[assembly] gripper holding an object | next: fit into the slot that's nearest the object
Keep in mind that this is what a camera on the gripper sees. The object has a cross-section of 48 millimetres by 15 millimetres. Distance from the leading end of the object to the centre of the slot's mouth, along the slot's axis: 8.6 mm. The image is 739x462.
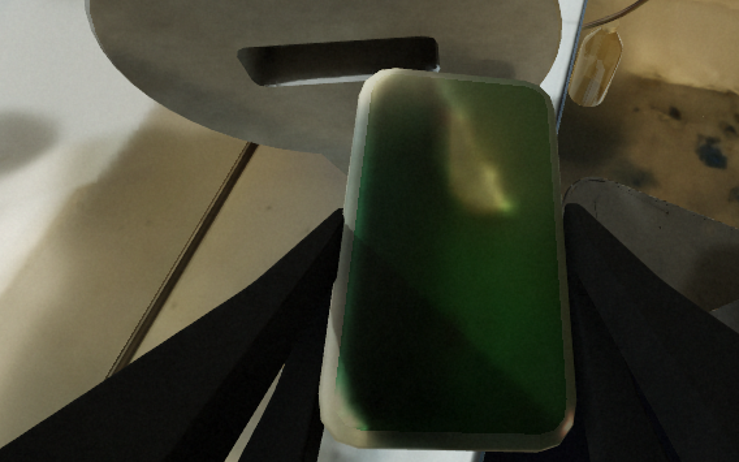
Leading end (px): [457, 83]
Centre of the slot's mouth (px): [342, 62]
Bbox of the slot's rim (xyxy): [231, 35, 440, 87]
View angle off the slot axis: 55°
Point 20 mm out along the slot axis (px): [337, 130]
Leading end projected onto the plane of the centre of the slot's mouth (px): [455, 56]
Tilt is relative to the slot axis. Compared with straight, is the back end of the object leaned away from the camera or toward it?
Away from the camera
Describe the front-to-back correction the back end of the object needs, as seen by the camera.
Leaning toward the camera
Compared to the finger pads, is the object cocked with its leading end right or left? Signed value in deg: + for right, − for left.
0
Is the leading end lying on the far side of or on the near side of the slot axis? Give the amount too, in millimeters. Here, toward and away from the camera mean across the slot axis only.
2.9 mm to the near side
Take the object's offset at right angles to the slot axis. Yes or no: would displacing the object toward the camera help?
No
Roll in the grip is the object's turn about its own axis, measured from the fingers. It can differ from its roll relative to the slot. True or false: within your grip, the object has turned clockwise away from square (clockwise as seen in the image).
True
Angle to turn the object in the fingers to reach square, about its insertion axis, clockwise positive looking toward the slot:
-9°
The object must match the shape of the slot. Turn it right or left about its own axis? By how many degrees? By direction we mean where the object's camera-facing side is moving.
10° left
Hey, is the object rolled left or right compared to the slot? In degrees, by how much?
10° right
